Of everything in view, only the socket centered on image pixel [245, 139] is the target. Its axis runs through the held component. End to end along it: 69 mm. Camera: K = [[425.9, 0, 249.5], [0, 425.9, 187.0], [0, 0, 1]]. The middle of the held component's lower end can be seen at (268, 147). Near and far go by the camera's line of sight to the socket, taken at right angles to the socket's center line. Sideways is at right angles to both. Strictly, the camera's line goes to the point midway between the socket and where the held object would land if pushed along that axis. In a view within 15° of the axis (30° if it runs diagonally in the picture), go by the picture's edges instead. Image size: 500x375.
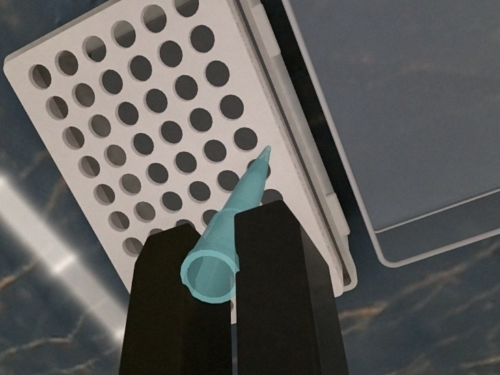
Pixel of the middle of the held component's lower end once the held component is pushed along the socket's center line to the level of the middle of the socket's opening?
(269, 146)
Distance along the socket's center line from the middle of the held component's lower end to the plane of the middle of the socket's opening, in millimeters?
2.2 mm
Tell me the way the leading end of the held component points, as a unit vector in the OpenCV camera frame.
[0.17, -0.36, 0.92]
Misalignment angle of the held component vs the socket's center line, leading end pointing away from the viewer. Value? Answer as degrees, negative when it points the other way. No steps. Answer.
-1
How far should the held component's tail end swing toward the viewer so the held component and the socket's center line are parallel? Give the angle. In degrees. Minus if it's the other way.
1
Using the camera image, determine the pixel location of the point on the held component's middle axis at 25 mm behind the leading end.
(255, 176)
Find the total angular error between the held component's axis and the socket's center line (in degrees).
1°
